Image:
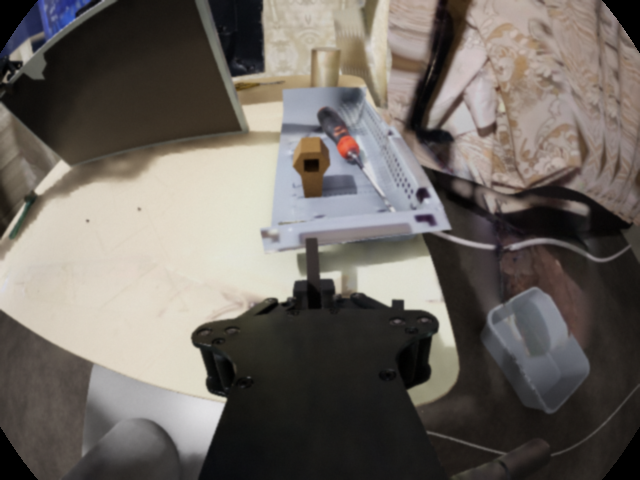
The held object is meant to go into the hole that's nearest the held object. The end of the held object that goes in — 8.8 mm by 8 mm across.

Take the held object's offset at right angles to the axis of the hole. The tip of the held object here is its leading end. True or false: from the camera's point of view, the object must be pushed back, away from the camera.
False

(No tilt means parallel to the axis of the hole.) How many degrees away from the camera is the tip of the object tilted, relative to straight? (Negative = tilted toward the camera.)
-9°

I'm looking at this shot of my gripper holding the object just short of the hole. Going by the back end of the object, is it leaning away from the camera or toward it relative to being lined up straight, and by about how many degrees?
Away from the camera, 9°

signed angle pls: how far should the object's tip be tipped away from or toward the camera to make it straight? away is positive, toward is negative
+9°
